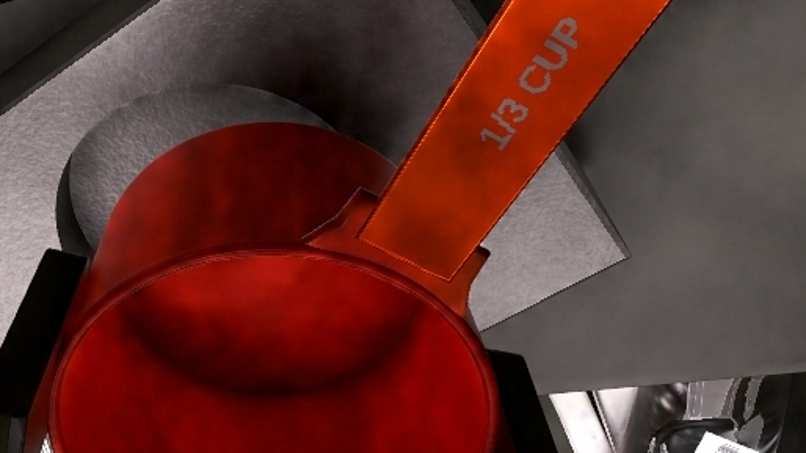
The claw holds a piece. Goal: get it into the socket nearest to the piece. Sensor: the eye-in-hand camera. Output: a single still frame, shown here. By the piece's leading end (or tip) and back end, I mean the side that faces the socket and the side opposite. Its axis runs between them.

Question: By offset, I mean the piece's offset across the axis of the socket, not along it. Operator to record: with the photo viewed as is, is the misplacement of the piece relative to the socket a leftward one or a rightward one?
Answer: Rightward
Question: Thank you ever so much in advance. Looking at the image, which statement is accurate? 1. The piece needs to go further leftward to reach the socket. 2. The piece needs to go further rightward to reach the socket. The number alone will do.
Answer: 1
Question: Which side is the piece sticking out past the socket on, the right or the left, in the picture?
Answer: right
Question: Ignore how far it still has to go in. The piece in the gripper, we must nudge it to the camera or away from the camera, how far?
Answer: Away from the camera, 4 mm.
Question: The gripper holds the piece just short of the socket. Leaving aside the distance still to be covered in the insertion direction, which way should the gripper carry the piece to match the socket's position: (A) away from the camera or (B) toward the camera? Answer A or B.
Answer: A
